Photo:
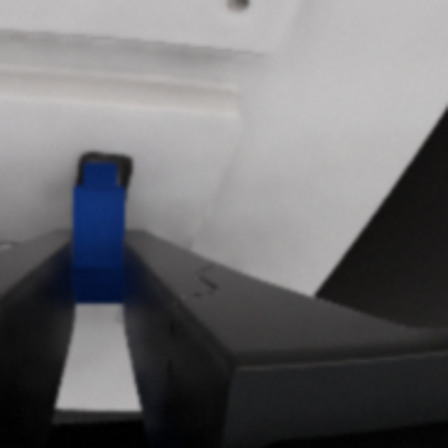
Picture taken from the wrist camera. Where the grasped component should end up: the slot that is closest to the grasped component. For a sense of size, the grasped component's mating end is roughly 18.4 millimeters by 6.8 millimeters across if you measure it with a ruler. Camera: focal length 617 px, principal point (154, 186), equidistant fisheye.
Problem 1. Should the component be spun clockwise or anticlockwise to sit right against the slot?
clockwise
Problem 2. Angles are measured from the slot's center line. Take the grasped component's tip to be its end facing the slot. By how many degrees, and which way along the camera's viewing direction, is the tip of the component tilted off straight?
16° away from the camera
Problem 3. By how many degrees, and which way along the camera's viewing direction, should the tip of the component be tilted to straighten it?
16° toward the camera
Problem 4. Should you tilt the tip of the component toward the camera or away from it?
toward
